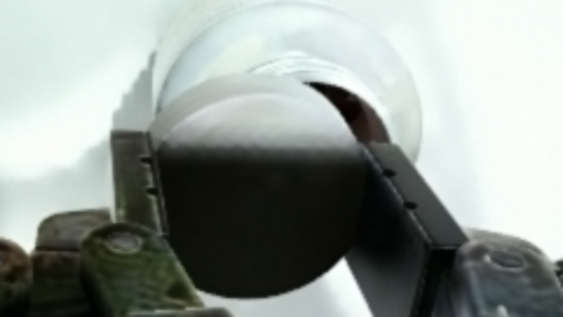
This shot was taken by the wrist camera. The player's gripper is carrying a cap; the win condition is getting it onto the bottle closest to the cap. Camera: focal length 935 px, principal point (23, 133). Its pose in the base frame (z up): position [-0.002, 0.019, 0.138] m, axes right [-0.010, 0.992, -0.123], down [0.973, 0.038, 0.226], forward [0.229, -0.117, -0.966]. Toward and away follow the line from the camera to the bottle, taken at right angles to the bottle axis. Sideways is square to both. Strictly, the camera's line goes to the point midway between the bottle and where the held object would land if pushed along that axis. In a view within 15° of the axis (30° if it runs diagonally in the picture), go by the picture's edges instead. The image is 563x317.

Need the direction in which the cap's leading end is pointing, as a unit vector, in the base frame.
[-0.18, -0.08, -0.98]

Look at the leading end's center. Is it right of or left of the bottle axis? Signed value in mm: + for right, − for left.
-11.0

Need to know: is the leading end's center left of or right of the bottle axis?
Left

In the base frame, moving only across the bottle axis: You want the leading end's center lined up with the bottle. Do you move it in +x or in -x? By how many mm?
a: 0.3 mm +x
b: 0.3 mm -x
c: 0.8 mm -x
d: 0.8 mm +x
c

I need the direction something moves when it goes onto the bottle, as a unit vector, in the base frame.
[0.00, 0.00, -1.00]

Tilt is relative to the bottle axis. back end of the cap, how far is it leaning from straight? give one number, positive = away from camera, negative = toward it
+11.2°

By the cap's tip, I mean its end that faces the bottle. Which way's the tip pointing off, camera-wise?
Toward the camera.

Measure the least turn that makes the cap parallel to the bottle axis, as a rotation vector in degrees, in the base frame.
[5, -10, 0]

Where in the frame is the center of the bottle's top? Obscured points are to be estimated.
(306, 163)

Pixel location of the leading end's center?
(243, 175)

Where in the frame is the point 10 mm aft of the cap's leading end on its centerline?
(253, 200)

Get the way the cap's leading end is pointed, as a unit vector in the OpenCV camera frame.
[0.04, -0.40, 0.92]

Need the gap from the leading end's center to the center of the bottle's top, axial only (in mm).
7.1 mm

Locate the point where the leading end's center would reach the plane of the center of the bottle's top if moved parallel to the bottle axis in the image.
(239, 165)

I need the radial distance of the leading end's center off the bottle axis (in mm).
12.2 mm
